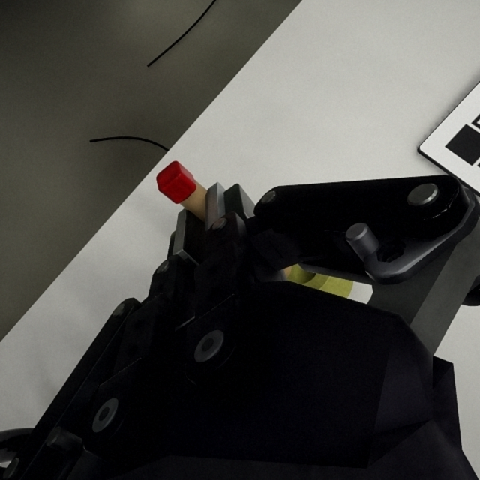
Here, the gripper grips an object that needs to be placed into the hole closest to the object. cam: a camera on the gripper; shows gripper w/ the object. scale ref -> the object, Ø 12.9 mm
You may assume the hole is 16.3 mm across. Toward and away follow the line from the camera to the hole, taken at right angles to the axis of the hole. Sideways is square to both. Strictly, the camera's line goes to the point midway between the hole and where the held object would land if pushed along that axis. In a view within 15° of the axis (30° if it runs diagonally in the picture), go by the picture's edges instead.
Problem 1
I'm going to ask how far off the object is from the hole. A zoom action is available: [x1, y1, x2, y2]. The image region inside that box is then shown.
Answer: [250, 240, 350, 340]
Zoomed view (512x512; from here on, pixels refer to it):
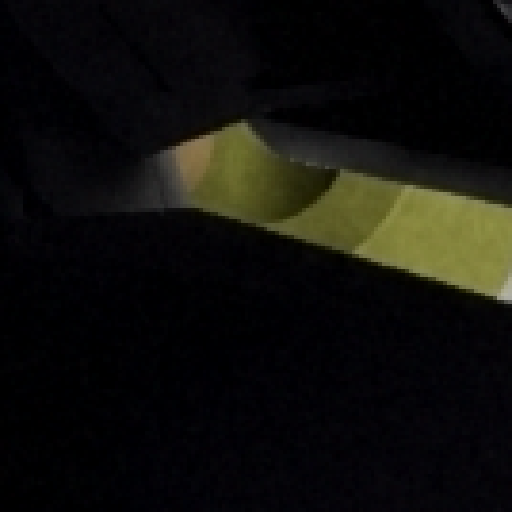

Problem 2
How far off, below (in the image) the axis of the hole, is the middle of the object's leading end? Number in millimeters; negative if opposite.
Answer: +8.6

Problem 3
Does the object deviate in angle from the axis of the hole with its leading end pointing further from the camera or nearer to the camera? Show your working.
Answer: Leading end at [155, 154]
10 mm back along its center line: [104, 111]
If it were straight, that would be at [93, 102]
The difference has a component of 12.2 px nearer to the camera
At about 6.17 px/mm, that's 12.2 / 6.17 = 2.0 mm
Its tail end leans asin(2.0 / 10) = 12° that way, so its leading end points further from the camera
Final answer: further

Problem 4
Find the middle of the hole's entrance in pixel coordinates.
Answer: [286, 154]

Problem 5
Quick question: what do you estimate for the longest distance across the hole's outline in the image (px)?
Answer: 158 px

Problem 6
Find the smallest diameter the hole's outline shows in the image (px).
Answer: 105 px

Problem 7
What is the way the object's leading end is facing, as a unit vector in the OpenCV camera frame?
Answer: [0.56, 0.47, 0.68]

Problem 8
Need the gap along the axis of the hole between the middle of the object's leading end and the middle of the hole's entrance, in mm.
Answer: 13.7 mm

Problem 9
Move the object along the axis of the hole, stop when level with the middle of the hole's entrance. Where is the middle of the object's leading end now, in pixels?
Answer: [235, 220]
